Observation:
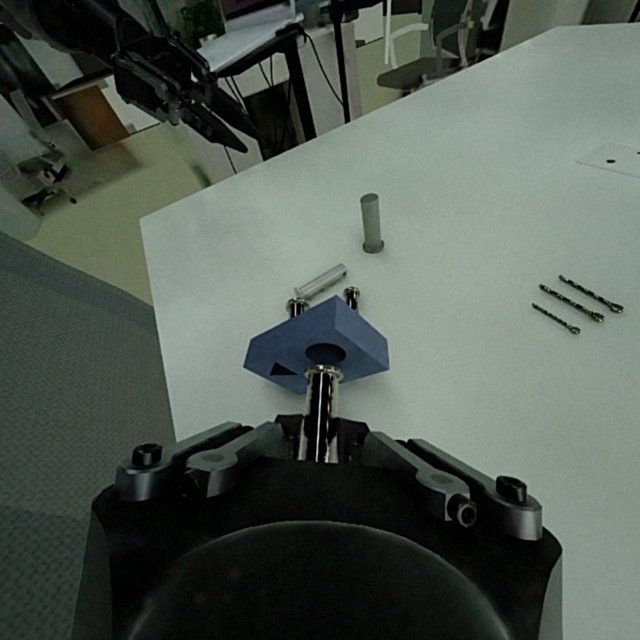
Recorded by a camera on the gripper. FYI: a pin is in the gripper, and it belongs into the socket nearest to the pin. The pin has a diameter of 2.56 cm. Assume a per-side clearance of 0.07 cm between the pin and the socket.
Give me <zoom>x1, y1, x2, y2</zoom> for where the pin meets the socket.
<zoom>280, 340, 440, 500</zoom>
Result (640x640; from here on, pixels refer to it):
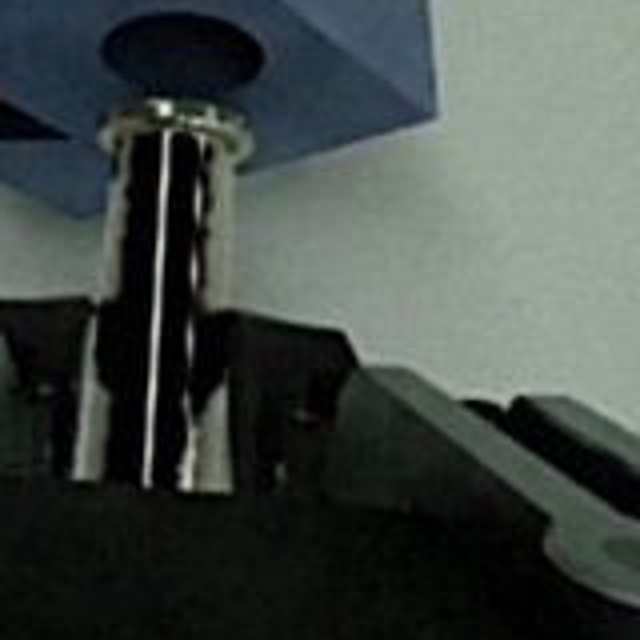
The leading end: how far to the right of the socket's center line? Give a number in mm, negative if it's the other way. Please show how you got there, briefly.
Leading end at (175, 124), socket at (182, 57)
Gap along the axis ≈ 9.2 mm
Pushed straight in, it lands at (179, 75)
Its miss has a component of 1.4 px to the left
Scale that way ≈ 5.95 px/mm
Offset = 1.4 / 5.95 = 0.2 mm
Answer: -0.2
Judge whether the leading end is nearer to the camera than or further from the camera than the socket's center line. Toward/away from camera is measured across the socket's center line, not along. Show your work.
Leading end at (175, 124), socket at (182, 57)
Gap along the axis ≈ 9.2 mm
Pushed straight in, it lands at (179, 75)
Its miss has a component of 18.3 px further from the camera
Scale that way ≈ 3.0 px/mm
Offset = 18.3 / 3.0 = 6.1 mm
Answer: Further
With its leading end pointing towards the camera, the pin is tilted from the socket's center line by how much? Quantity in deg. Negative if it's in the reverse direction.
8
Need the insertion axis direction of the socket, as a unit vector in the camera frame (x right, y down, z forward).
[0.08, -0.79, 0.61]
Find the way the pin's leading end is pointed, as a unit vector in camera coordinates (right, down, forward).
[0.08, -0.87, 0.49]
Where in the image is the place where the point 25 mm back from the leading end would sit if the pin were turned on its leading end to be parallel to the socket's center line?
(164, 273)
